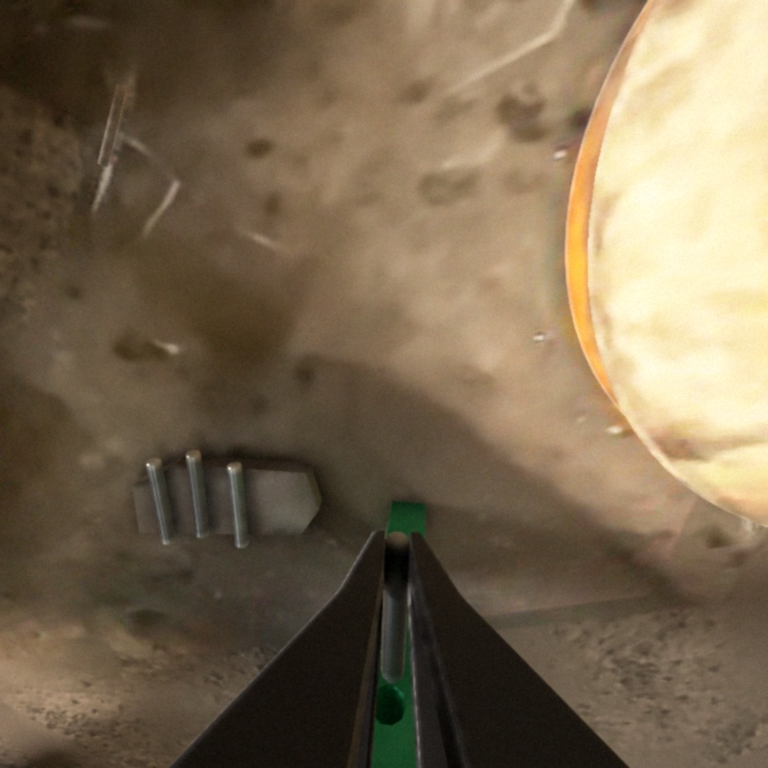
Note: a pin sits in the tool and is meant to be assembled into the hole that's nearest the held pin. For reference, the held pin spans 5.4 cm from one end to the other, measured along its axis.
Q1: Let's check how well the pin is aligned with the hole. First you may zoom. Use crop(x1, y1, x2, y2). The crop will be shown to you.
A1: crop(300, 580, 480, 760)
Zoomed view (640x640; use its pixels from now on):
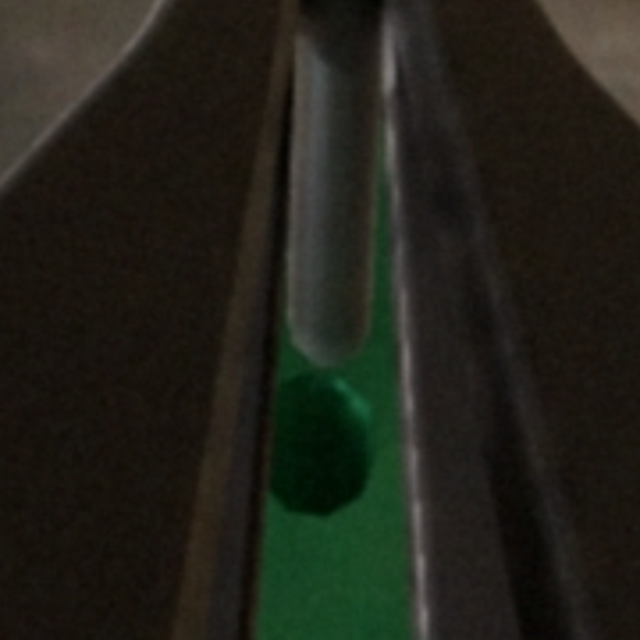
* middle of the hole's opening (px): [313, 441]
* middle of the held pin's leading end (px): [328, 333]
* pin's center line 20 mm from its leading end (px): [334, 173]
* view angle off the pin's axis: 33°
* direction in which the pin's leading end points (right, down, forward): [-0.02, 0.94, 0.34]
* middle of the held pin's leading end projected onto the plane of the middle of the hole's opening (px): [325, 405]
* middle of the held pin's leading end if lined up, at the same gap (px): [316, 368]
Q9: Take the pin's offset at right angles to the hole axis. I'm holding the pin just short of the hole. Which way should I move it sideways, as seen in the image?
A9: Left.
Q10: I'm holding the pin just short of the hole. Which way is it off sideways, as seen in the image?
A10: Right.
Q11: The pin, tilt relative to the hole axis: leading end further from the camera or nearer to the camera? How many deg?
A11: 1° further
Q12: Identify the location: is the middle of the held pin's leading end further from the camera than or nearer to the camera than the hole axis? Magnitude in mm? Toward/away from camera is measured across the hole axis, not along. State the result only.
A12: 3 mm further
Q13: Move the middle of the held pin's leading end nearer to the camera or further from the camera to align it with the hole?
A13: nearer
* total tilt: 1°
